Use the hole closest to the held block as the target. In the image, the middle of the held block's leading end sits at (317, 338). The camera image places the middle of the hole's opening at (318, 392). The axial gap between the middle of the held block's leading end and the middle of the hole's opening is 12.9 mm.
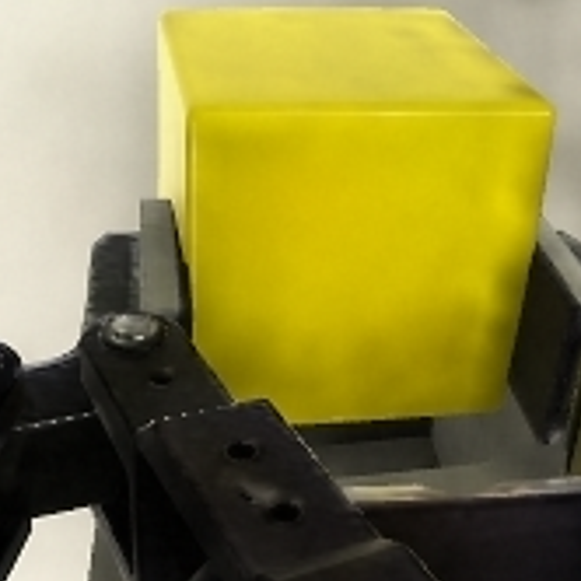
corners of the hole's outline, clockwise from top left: (175, 333), (434, 311), (494, 461), (169, 491)
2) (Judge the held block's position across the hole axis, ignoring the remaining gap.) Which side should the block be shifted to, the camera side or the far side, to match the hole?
The far side, 3.5 mm.
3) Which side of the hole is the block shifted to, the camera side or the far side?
The camera side, 3.5 mm.
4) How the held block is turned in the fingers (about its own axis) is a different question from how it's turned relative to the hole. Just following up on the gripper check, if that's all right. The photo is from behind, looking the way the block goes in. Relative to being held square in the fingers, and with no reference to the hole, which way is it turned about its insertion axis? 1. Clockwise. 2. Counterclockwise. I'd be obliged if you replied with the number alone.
2
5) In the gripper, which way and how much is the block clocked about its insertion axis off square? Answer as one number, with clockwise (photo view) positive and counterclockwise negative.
-3°
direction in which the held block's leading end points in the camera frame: [0.02, 0.90, 0.44]
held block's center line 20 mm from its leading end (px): (327, 231)
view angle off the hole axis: 57°
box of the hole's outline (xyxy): [169, 311, 494, 491]
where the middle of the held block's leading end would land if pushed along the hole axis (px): (320, 403)
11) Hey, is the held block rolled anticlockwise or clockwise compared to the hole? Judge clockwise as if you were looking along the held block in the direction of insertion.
anticlockwise
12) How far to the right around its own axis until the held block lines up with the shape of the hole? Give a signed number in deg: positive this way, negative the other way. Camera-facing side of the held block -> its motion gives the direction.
-6
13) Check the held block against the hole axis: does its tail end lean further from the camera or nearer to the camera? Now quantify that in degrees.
3° nearer
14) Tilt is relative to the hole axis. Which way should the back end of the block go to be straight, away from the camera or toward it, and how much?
Away from the camera, 3 degrees.
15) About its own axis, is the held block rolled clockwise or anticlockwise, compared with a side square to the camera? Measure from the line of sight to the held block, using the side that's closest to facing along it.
anticlockwise
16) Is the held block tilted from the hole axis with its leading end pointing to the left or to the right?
left
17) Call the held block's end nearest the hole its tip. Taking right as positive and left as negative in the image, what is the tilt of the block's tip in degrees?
-7°
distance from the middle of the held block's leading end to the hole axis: 3.5 mm
